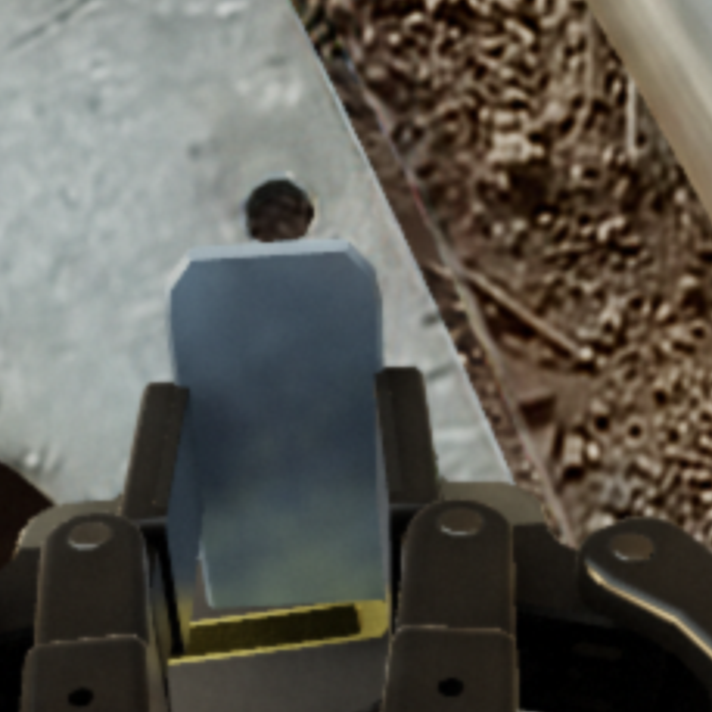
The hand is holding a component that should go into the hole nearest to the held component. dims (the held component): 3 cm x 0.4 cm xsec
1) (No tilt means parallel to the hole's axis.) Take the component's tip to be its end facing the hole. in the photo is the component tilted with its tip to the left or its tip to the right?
left
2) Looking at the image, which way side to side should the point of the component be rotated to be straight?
Right
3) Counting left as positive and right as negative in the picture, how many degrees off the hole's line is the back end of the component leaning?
-5°
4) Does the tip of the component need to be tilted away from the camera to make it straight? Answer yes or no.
no
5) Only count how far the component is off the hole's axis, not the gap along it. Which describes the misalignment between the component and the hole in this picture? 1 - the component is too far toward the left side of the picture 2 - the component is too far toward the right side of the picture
2
